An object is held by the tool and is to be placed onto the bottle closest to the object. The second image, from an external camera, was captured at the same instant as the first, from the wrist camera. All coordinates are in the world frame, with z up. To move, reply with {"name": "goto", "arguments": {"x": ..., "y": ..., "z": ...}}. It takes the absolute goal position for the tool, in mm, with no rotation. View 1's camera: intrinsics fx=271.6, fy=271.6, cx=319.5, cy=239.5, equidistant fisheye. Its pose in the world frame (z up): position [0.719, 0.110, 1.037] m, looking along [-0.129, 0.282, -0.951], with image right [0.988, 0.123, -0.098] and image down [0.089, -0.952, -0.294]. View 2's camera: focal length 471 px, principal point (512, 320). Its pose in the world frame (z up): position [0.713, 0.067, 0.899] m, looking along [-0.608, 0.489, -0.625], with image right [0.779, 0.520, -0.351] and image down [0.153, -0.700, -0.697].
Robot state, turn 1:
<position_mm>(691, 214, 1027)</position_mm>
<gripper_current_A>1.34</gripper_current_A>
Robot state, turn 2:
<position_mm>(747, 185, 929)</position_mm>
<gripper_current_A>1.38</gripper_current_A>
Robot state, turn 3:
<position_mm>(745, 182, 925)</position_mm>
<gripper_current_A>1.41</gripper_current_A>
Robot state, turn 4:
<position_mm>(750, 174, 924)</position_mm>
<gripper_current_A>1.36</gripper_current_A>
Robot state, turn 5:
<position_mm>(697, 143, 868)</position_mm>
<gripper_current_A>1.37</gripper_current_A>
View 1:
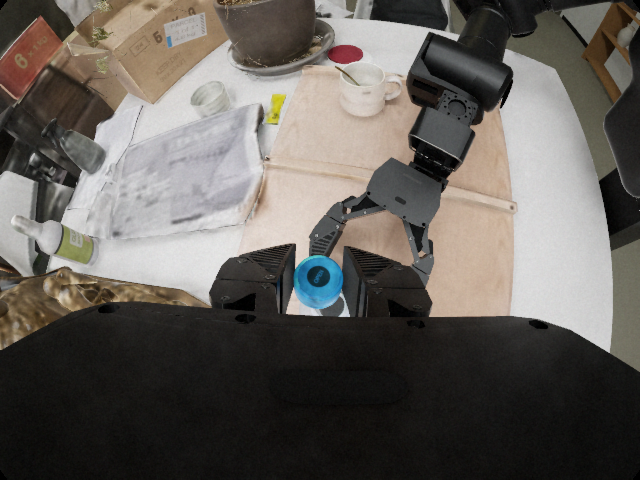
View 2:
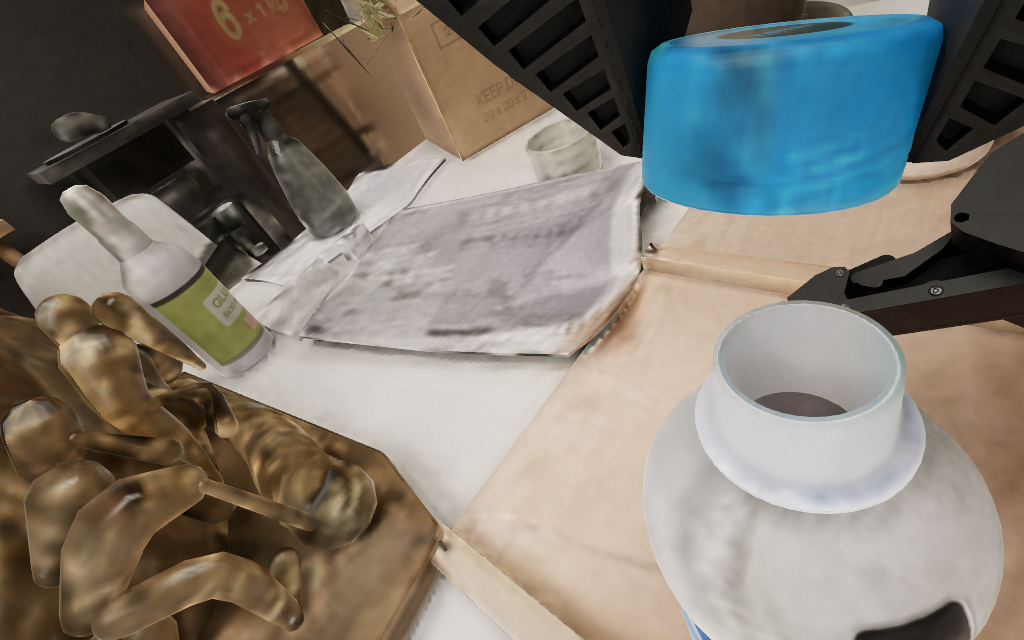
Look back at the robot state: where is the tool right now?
(697, 143, 868)

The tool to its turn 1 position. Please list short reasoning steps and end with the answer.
Now at (697, 143, 868)
Move by (-6, 71, 159)
x: 697 - 6 = 691
y: 143 + 71 = 214
z: 868 + 159 = 1027
Final answer: {"name": "goto", "arguments": {"x": 691, "y": 214, "z": 1027}}

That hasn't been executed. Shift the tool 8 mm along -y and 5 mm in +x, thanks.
{"name": "goto", "arguments": {"x": 702, "y": 135, "z": 868}}
